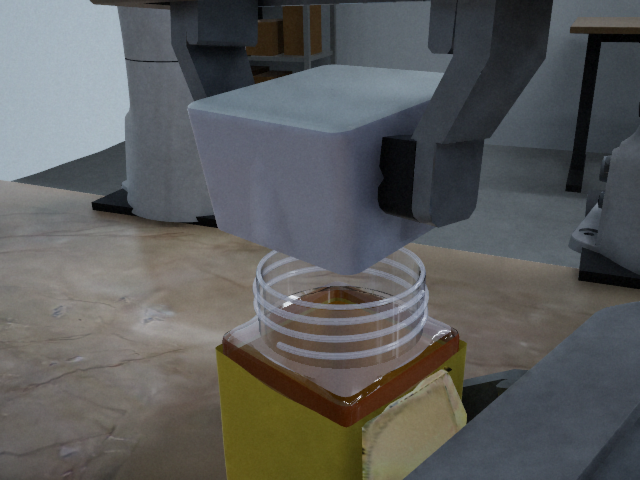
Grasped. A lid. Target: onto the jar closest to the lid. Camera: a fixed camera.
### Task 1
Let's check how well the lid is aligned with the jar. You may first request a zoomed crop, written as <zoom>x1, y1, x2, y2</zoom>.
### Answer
<zoom>150, 40, 500, 390</zoom>
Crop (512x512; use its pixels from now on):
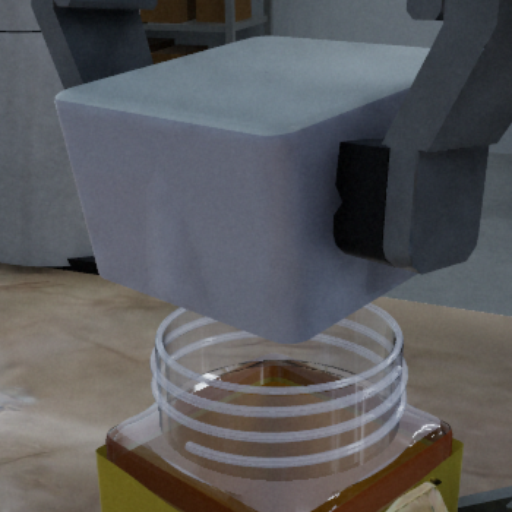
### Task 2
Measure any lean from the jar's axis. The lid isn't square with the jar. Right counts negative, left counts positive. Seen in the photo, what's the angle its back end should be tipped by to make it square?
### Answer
-4°
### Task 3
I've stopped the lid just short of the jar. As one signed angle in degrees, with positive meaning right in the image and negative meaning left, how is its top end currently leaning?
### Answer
-4°
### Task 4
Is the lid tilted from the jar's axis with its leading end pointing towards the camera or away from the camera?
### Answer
away
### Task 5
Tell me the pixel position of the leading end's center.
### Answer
[281, 257]
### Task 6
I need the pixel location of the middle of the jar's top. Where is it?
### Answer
[278, 330]
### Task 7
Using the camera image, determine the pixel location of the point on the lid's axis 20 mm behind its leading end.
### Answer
[273, 154]
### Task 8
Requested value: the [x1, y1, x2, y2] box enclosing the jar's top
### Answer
[155, 284, 403, 389]
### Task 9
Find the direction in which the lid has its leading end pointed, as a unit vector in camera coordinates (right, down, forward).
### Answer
[0.09, 0.90, 0.42]
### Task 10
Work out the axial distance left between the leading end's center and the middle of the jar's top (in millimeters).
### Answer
15.2
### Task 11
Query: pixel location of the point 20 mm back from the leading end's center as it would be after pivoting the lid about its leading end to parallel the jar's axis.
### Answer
[281, 152]
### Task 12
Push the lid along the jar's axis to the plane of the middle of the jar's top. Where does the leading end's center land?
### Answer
[282, 331]
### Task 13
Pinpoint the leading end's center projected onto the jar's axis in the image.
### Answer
[278, 257]
